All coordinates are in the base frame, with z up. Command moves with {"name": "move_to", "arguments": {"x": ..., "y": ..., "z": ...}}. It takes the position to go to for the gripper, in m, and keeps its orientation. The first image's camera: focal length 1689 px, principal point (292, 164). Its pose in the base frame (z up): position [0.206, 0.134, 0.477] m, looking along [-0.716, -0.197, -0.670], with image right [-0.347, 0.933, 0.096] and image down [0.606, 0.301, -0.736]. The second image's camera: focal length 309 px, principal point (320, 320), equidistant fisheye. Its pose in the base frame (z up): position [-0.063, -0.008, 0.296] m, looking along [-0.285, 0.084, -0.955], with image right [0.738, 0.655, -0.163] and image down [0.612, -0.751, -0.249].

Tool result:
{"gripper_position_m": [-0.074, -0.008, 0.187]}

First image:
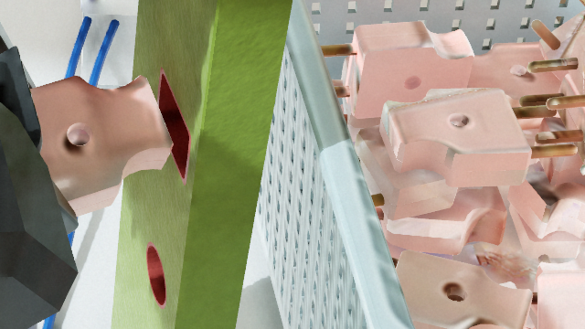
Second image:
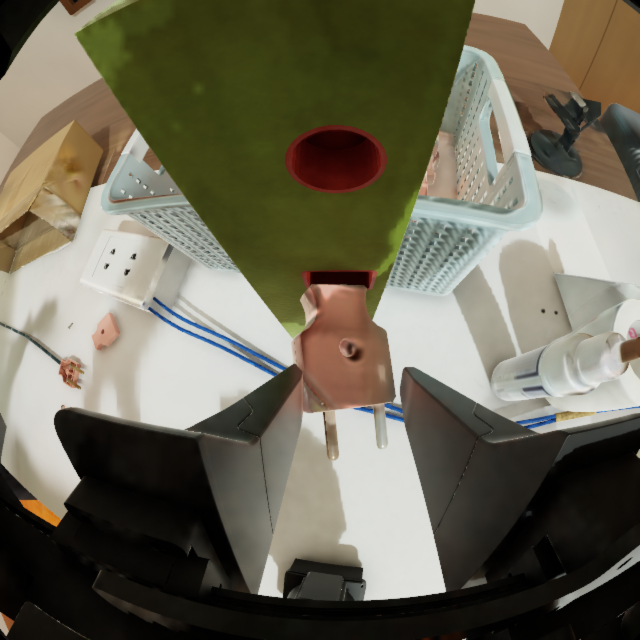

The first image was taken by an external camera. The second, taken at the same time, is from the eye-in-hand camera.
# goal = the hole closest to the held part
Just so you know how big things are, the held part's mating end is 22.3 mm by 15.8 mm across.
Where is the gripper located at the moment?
[-0.074, -0.008, 0.187]
